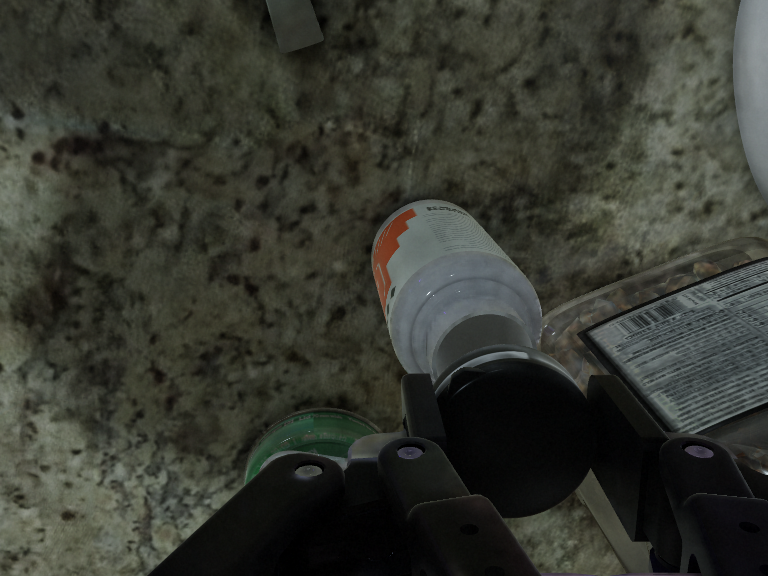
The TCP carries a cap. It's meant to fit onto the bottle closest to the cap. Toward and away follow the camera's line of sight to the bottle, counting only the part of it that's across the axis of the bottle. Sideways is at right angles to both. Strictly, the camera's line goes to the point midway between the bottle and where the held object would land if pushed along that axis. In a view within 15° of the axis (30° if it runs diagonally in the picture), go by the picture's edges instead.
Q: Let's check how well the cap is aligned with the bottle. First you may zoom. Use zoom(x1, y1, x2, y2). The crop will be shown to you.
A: zoom(320, 210, 650, 540)
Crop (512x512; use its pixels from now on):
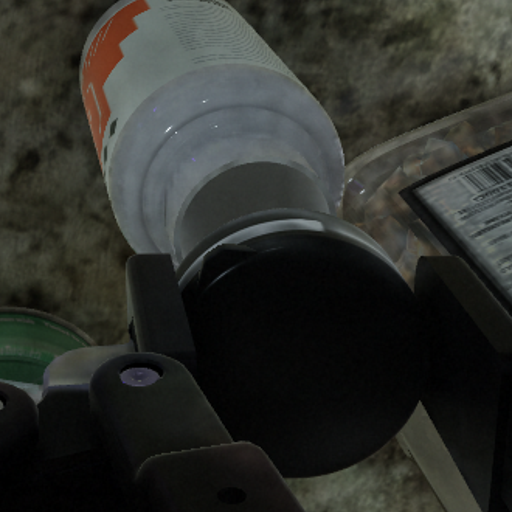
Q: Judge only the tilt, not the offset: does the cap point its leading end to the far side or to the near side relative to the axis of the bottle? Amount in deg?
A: 8° to the far side
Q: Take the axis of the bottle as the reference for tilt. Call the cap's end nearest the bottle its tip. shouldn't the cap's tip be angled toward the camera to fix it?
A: yes
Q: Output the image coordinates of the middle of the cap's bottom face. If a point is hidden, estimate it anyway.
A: [283, 323]
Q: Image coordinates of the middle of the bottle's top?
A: [255, 232]
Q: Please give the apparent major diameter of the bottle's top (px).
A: 167
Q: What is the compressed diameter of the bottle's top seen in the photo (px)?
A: 144
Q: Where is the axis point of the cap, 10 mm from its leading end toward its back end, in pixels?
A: [293, 352]
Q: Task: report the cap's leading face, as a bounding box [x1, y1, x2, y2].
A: [160, 207, 407, 433]
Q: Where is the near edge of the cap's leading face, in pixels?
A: [230, 219]
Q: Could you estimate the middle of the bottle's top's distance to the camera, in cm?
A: 20.3 cm
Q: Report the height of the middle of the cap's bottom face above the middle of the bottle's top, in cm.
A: 3.1
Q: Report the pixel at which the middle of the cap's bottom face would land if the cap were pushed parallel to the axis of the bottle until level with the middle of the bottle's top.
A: [239, 236]
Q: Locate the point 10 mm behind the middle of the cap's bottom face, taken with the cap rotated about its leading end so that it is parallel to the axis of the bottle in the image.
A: [301, 358]
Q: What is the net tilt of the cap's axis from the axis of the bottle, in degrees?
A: 9
